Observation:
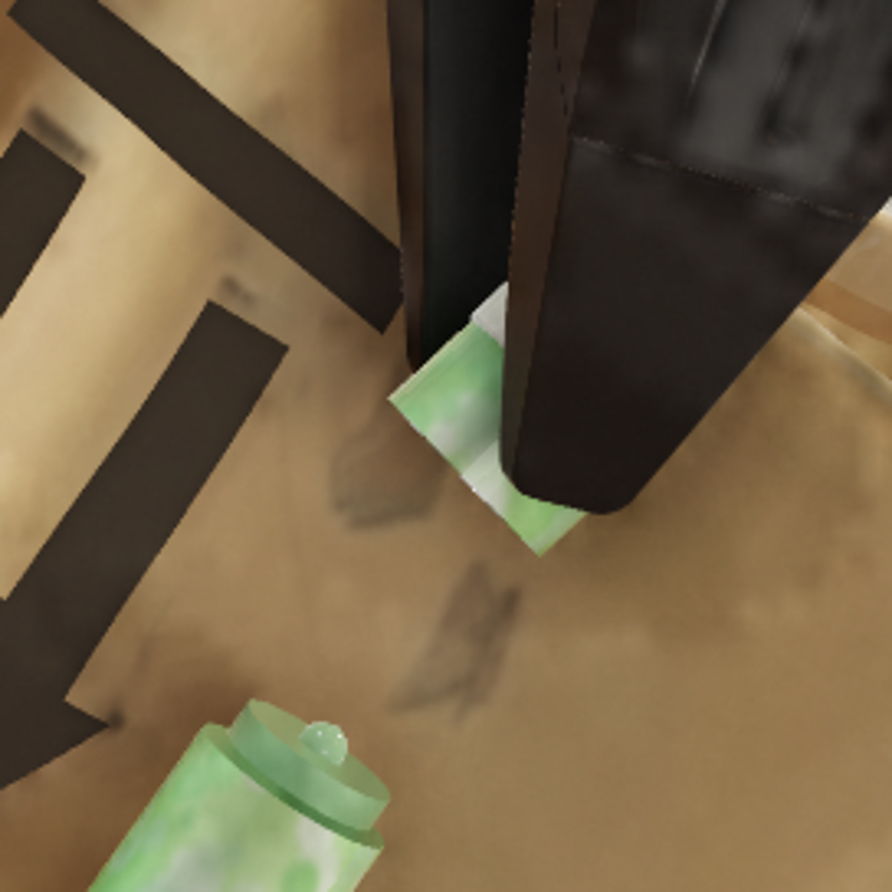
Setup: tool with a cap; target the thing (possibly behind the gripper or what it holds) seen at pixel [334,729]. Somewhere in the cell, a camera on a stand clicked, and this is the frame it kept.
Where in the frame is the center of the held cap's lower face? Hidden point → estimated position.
(462, 479)
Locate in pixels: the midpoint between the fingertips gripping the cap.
(492, 437)
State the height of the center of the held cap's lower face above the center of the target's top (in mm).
23.8 mm
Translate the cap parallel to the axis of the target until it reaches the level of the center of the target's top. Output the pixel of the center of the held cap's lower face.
(309, 705)
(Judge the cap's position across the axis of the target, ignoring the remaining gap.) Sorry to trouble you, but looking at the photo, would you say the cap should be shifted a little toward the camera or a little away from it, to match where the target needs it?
toward
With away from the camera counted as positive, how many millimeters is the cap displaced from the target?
2.5 mm
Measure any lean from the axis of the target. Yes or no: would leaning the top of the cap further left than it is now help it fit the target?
yes
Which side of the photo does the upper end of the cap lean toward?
The right.
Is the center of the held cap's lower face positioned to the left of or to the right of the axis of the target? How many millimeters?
left, 3.0 mm
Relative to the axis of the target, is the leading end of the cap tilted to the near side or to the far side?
near side
